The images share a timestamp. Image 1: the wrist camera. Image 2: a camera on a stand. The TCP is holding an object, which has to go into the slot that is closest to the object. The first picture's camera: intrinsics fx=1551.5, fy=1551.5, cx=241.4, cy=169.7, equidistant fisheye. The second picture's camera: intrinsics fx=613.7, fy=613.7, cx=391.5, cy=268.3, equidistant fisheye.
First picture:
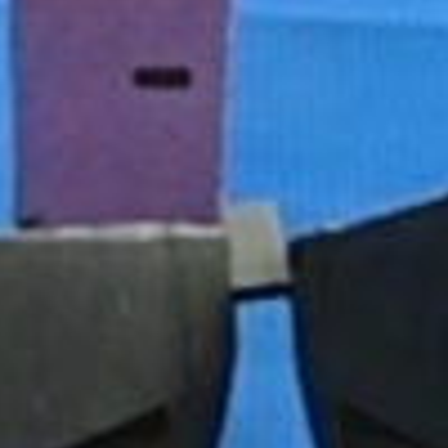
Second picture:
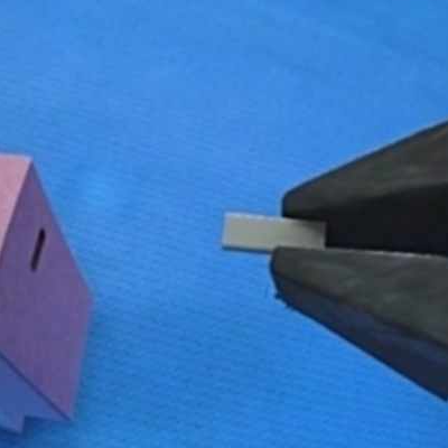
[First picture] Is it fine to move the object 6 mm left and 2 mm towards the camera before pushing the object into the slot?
Not yet. Roll the object 8° clockwise, as seen from its back end. Then make that move, and guide it straight in.
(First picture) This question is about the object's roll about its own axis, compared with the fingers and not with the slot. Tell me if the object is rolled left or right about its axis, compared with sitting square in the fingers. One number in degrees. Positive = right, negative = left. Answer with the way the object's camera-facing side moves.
0
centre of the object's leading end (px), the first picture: (245, 211)
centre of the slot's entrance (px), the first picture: (162, 78)
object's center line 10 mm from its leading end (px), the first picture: (257, 272)
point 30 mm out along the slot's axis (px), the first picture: (177, 238)
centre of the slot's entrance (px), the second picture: (38, 250)
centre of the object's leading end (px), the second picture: (224, 231)
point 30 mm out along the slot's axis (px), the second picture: (267, 276)
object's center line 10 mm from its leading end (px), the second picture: (300, 238)
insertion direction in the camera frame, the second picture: [-0.97, -0.11, -0.20]
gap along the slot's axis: 24 mm
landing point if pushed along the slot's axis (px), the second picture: (52, 212)
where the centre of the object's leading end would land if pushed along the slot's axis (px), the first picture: (224, 89)
